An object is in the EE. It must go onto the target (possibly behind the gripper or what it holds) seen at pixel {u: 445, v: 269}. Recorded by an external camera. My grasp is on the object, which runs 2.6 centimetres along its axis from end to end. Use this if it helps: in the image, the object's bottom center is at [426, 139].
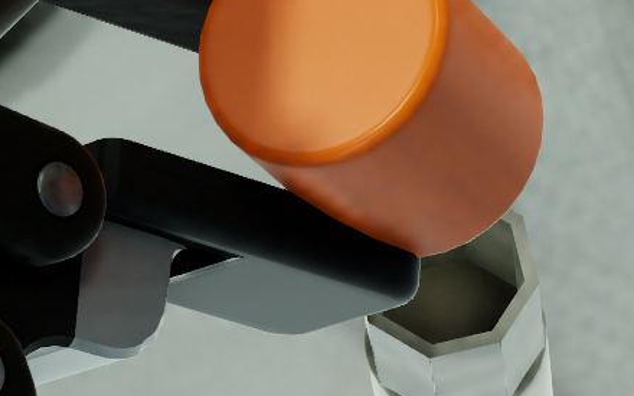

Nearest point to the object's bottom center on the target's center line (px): [429, 138]
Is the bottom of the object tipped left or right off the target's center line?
Right
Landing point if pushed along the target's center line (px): [443, 270]
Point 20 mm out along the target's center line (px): [437, 203]
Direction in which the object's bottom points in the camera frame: [0.38, 0.33, 0.87]
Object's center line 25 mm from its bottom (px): [324, 42]
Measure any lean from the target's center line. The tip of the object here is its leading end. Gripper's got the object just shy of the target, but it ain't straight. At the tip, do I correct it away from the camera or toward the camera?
Away
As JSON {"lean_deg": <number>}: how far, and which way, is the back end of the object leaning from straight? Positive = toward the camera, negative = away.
{"lean_deg": -3.8}
